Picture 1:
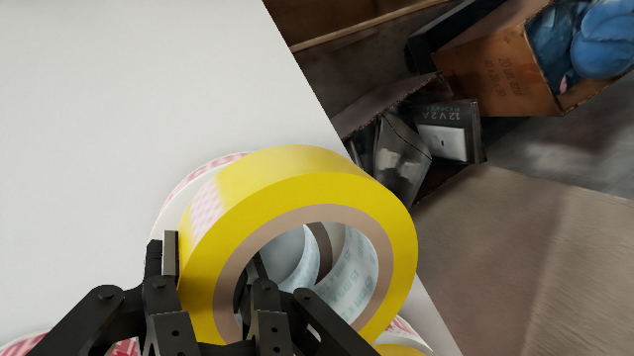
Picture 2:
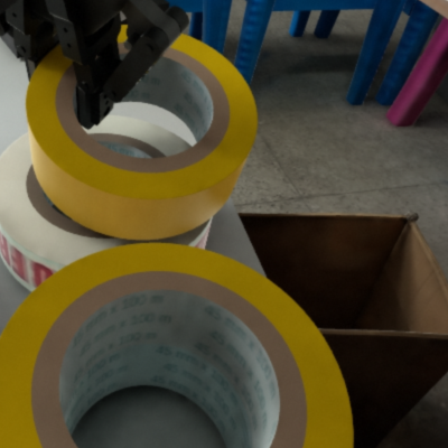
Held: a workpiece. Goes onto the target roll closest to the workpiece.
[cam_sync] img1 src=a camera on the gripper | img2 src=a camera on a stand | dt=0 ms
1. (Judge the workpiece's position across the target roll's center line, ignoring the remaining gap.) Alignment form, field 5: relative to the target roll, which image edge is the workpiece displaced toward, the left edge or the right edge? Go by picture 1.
Right edge
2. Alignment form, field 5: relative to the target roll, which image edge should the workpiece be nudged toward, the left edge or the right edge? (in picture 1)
Left edge
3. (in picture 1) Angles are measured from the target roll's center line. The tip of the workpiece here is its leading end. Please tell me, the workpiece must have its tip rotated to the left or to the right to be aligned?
To the right.
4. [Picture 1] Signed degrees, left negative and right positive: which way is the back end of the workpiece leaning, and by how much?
+2°
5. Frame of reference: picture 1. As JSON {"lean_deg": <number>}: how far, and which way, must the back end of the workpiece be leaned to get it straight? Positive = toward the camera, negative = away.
{"lean_deg": 13}
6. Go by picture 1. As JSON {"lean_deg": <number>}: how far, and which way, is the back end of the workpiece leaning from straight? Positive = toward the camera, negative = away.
{"lean_deg": -13}
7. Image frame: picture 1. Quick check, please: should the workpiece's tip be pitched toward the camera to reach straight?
No
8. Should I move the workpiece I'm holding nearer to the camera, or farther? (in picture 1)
I should move it farther.
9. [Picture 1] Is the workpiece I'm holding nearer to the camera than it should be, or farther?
It's nearer than it should be.
